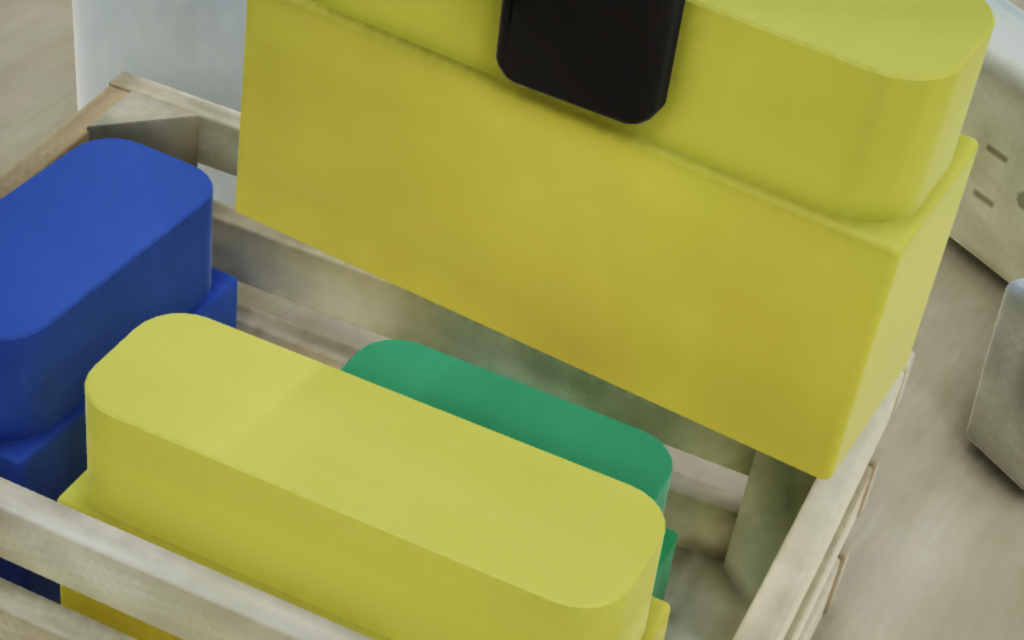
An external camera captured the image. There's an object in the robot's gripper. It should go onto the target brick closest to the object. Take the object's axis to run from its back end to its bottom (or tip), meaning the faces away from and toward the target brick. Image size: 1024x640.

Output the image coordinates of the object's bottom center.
(565, 285)

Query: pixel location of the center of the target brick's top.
(494, 430)

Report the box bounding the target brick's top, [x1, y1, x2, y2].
[317, 338, 671, 530]

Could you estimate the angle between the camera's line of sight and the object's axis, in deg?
53°

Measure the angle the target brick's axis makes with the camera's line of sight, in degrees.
49°

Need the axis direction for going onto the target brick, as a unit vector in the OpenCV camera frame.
[-0.10, 0.78, 0.61]

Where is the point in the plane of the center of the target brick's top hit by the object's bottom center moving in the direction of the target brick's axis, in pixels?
(527, 543)

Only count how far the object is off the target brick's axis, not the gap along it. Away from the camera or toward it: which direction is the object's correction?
Away from the camera.

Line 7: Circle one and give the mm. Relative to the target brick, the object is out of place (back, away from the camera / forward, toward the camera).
Forward, toward the camera, 26.1 mm

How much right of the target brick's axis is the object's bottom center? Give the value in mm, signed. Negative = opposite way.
7.8

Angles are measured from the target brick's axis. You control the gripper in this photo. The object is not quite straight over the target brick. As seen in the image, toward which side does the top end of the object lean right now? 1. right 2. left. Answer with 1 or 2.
1

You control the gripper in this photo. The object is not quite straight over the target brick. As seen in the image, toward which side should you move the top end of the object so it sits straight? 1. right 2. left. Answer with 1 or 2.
2

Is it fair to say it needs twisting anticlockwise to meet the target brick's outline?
Yes

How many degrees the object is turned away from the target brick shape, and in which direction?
4° clockwise

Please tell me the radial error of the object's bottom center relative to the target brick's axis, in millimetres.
27.2 mm
